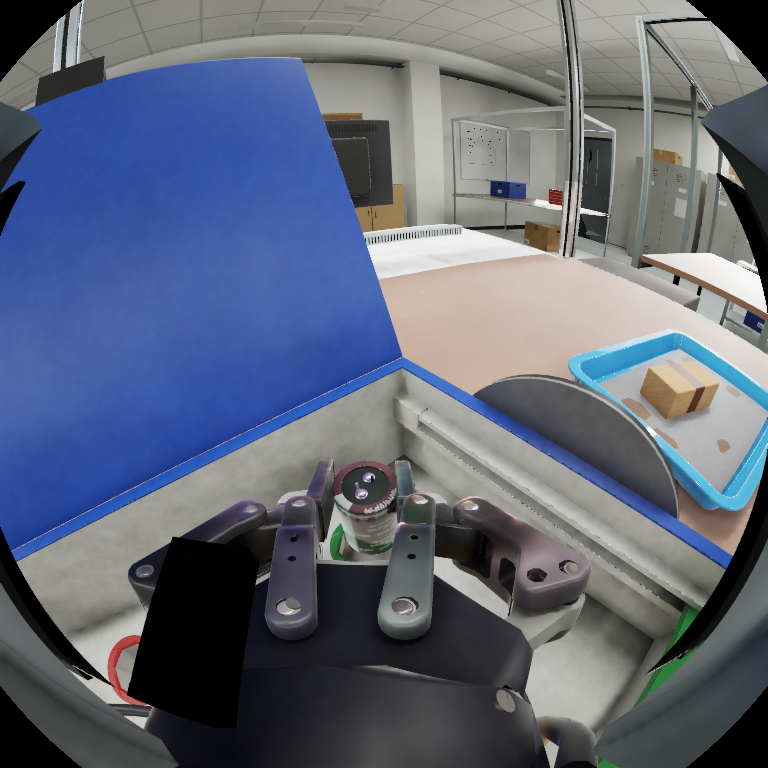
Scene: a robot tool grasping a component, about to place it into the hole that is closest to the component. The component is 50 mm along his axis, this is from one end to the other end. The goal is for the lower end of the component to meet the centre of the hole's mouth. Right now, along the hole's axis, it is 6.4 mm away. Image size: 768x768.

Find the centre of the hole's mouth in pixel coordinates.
(367, 543)
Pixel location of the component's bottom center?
(372, 531)
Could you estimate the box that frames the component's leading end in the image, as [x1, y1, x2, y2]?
[345, 509, 399, 555]
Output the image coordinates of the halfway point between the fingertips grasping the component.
(367, 482)
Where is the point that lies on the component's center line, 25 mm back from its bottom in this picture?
(368, 509)
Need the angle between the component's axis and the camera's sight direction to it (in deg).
28°
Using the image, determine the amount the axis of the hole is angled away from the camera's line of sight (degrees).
29°
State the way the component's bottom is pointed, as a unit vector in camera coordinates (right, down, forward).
[0.05, 0.80, 0.60]
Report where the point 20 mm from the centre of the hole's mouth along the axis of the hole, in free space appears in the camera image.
(364, 526)
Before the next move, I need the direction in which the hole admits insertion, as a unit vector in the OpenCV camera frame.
[0.05, 0.82, 0.57]
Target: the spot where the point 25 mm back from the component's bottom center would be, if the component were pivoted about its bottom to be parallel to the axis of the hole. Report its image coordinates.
(368, 507)
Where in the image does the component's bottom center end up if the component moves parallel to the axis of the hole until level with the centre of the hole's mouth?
(373, 537)
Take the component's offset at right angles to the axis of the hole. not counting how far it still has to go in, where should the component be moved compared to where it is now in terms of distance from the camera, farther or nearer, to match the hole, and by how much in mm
nearer, 3.6 mm
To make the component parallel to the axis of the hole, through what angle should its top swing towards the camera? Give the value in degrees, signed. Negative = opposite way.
-2
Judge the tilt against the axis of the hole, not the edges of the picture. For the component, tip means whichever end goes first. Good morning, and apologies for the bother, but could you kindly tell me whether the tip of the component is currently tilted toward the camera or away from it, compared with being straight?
Away
